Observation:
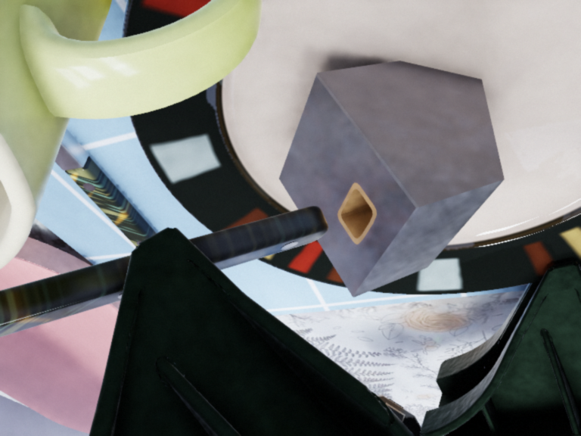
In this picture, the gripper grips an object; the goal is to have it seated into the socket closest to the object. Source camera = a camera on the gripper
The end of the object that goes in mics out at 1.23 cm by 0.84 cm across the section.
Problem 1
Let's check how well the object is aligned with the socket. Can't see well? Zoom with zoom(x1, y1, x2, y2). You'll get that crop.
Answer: zoom(200, 110, 420, 330)
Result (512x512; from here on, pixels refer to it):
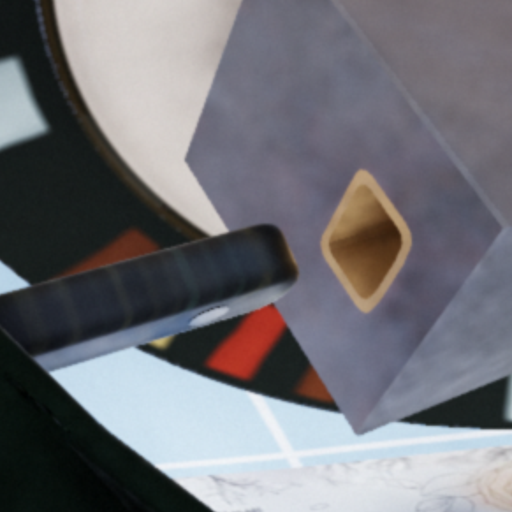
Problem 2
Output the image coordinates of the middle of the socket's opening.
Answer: x=364, y=243
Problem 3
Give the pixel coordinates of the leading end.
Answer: x=285, y=259
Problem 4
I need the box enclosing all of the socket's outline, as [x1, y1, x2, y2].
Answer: [325, 177, 407, 307]
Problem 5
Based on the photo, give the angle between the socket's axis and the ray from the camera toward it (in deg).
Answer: 55 degrees
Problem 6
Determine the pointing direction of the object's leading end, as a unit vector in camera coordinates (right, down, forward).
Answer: [0.88, -0.24, 0.41]
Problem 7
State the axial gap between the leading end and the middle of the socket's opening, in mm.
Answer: 9.4 mm
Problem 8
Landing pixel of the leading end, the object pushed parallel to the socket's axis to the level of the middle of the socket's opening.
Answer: x=343, y=241
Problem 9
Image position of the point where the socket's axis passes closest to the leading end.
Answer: x=305, y=262
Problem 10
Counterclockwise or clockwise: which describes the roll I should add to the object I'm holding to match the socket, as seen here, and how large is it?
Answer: Counterclockwise, 13°.
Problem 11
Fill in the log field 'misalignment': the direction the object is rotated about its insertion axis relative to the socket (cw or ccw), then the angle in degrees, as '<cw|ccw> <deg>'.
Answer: cw 13
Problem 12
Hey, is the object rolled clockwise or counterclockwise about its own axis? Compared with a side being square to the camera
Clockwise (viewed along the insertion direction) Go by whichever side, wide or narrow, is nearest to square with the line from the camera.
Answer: Counterclockwise
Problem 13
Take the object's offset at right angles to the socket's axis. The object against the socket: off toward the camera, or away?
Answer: away
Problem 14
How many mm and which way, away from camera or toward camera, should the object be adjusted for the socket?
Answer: 4.5 mm toward the camera.
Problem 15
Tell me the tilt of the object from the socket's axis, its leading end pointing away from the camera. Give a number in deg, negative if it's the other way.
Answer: -3
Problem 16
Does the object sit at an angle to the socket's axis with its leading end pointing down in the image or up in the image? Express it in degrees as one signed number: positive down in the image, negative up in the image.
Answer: 1
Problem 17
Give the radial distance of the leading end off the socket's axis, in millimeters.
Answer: 4.6 mm
